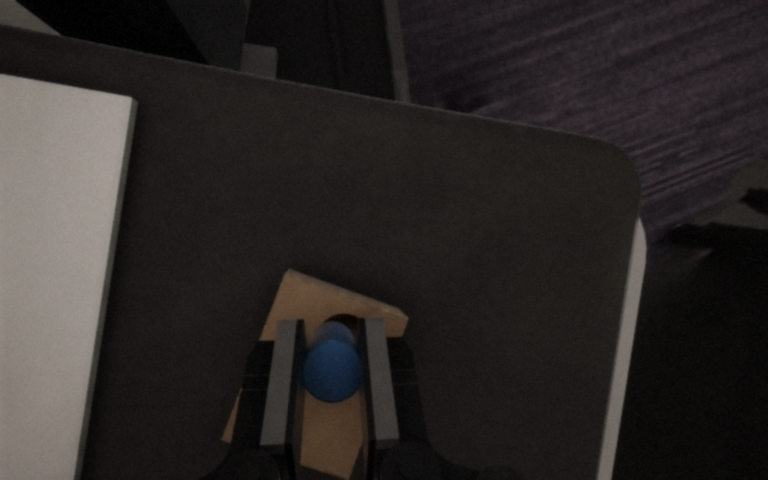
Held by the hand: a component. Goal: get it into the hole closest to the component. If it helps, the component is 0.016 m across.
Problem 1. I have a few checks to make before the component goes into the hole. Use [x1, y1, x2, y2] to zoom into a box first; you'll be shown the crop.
[270, 290, 400, 420]
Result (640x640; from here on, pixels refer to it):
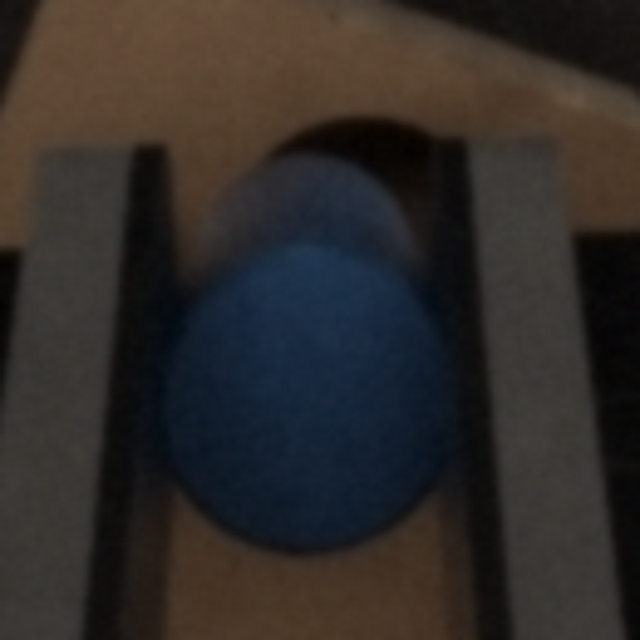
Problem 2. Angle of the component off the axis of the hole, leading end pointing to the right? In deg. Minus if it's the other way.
0
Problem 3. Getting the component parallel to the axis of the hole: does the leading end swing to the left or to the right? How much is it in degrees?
0°
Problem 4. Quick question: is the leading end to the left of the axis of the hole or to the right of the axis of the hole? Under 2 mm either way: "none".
Left
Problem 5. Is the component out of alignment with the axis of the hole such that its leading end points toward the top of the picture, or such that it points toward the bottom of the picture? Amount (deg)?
5° down
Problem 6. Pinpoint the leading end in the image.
[303, 263]
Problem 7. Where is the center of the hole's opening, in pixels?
[360, 251]
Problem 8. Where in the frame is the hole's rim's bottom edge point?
[361, 386]
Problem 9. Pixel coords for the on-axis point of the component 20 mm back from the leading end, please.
[305, 308]
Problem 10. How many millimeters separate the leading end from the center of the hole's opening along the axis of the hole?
Can't tell exactly when looking along the axis: roughly 0 to 14 mm. A side view would help.
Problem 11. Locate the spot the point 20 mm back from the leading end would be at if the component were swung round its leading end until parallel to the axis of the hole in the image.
[308, 335]
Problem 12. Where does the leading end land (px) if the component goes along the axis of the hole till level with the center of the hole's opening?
[303, 254]
